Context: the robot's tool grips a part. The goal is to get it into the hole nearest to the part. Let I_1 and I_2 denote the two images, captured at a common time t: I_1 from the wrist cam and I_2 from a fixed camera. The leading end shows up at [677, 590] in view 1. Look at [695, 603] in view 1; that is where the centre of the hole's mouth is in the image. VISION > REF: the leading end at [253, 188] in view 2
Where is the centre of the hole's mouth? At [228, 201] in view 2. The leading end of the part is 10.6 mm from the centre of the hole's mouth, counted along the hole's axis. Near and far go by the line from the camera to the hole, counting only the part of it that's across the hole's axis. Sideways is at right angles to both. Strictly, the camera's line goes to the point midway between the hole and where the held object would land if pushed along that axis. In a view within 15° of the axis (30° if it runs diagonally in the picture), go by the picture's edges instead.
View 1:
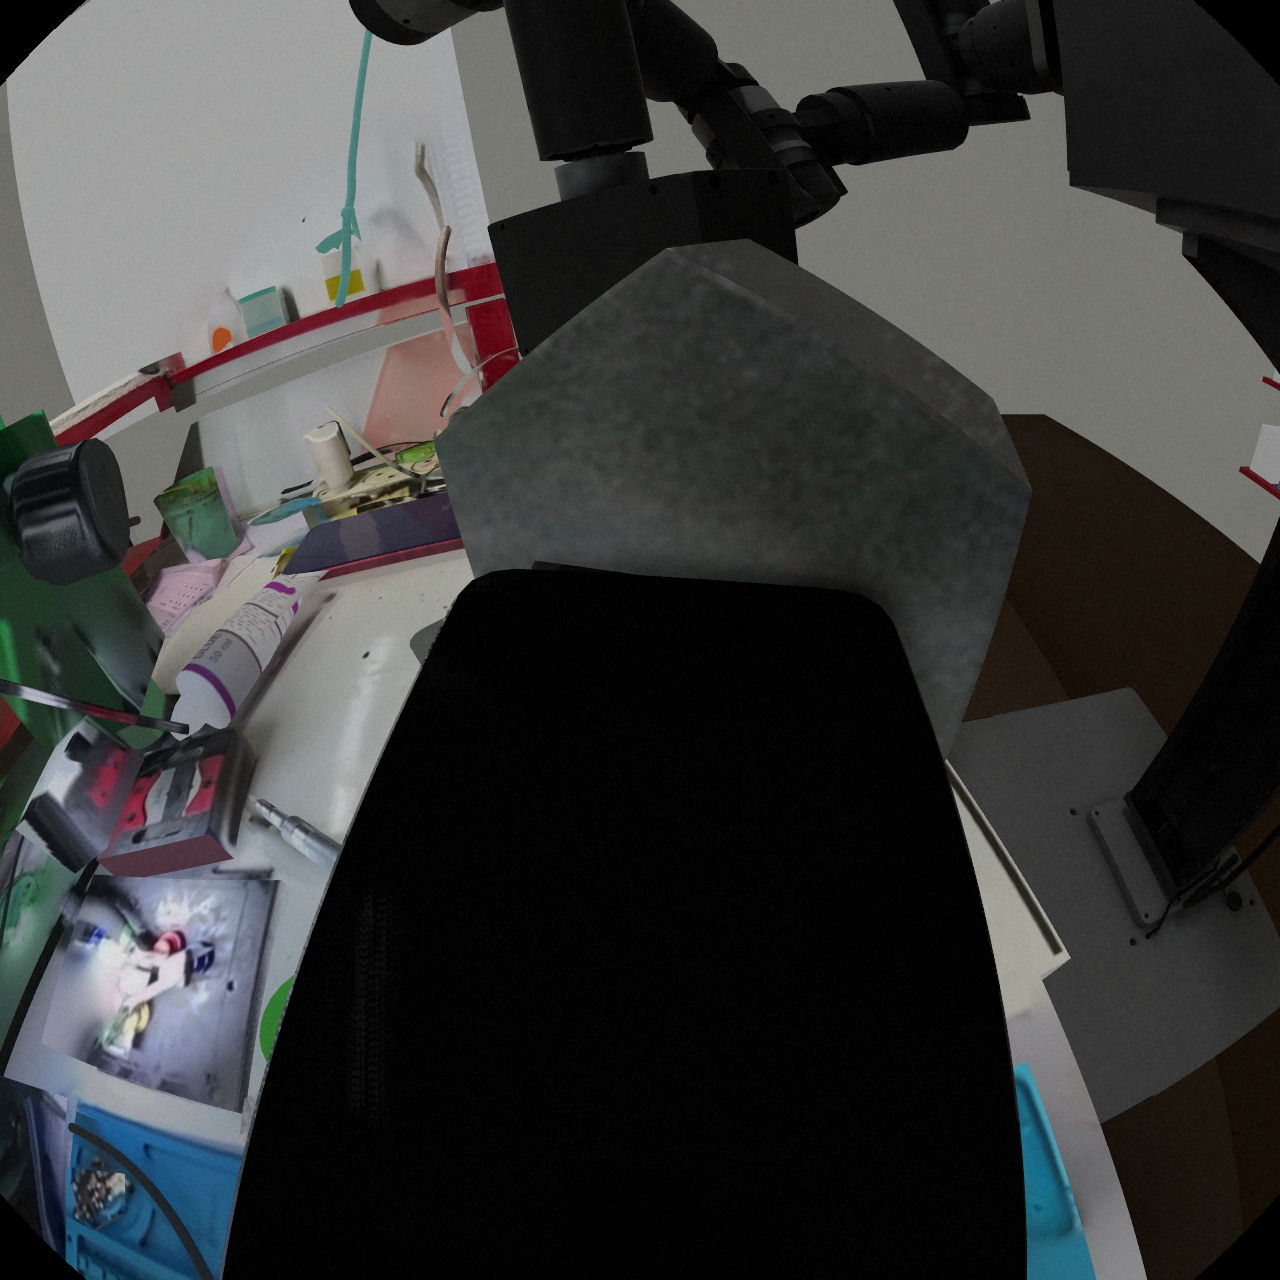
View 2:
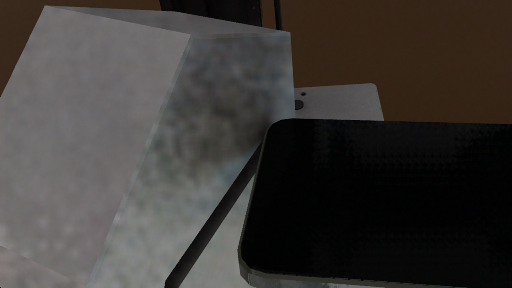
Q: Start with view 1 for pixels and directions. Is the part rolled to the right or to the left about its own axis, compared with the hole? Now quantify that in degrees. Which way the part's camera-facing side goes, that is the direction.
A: 8° right
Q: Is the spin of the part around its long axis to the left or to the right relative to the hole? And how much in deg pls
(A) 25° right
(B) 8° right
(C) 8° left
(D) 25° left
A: B
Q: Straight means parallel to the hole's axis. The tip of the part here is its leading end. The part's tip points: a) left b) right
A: a
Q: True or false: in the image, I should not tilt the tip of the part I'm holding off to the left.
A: True
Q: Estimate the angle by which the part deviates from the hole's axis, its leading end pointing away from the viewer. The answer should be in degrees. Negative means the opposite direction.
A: 8
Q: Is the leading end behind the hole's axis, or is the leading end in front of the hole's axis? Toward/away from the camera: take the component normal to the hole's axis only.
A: in front
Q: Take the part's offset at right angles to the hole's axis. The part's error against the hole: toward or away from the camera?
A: Toward
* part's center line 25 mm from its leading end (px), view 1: [672, 694]
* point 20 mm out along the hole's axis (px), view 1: [658, 668]
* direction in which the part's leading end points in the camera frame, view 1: [0.08, -0.65, 0.75]
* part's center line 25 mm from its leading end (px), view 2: [330, 192]
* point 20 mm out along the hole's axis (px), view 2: [280, 219]
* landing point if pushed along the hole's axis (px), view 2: [225, 179]
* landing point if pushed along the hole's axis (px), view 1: [697, 559]
